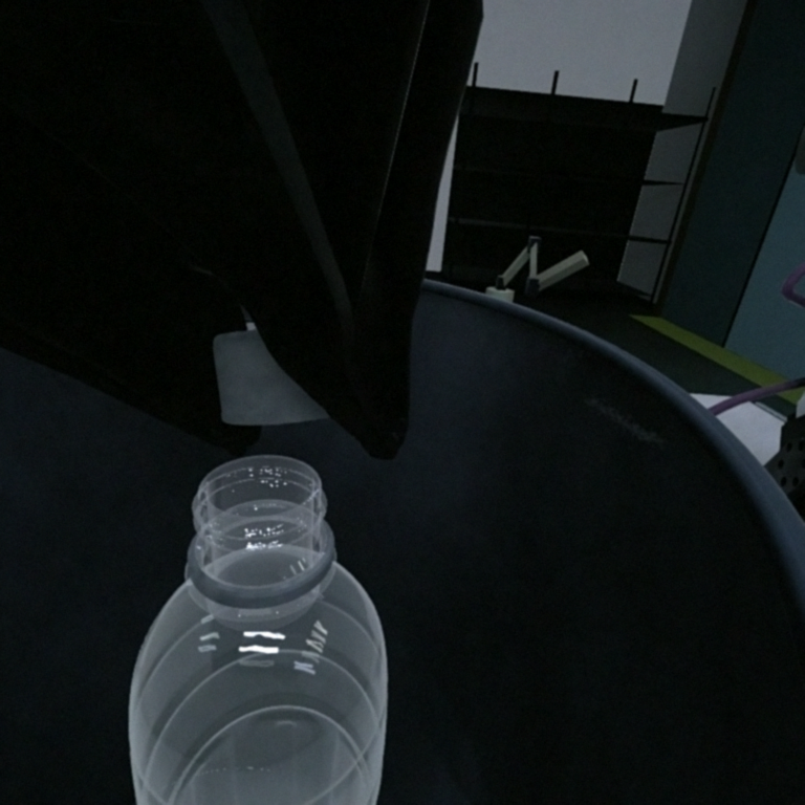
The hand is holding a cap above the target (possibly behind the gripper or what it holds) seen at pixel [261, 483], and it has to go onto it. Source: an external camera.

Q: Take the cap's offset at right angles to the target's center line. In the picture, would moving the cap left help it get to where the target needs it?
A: Yes

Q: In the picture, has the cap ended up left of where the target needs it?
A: No

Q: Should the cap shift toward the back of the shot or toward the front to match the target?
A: Toward the front

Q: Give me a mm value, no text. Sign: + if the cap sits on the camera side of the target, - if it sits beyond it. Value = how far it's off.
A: -2

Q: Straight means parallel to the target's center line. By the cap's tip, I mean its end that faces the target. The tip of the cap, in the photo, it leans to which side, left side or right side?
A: right

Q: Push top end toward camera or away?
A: toward

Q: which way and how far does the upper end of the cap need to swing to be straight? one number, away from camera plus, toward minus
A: -16.9°

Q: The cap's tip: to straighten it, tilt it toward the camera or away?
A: Away, by 16.9°.
